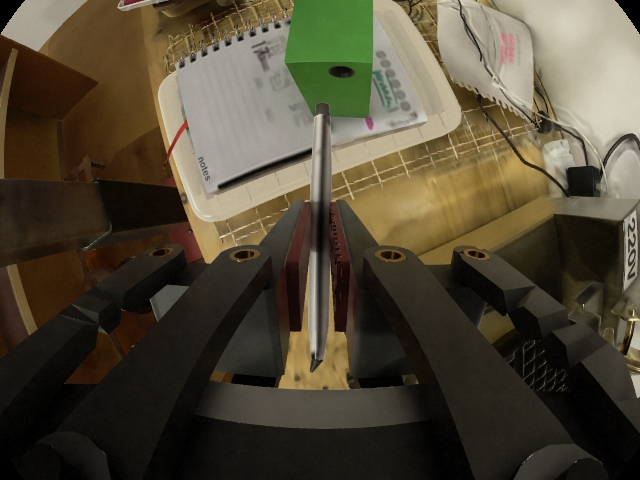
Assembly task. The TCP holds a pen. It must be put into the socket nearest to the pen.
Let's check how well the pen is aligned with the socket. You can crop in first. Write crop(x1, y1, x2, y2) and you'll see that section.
crop(280, 20, 420, 160)
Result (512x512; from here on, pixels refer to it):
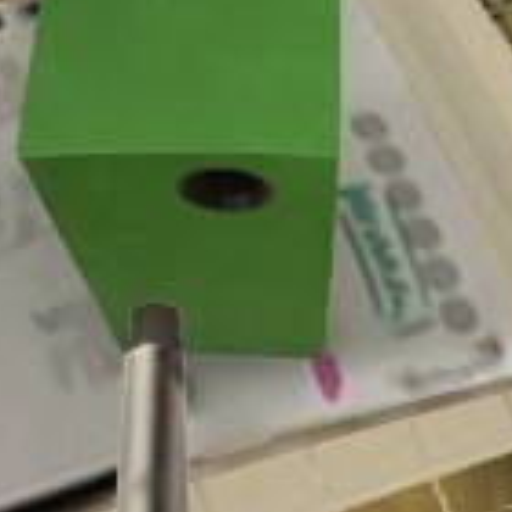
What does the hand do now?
Swing the pen's tail end 3 deg left and 4 deg away from the camera, pivoting on its leading end. Shift the pen 8.8 mm right and 4.3 mm away from the camera. Then guide it straight in.
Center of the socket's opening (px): (225, 190)
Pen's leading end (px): (156, 311)
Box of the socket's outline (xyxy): [183, 170, 267, 209]
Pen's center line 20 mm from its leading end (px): (153, 438)
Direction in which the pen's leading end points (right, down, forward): [0.02, -1.00, -0.06]
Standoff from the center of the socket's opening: 24.1 mm
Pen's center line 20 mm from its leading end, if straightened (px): (145, 440)
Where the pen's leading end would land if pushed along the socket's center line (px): (168, 172)
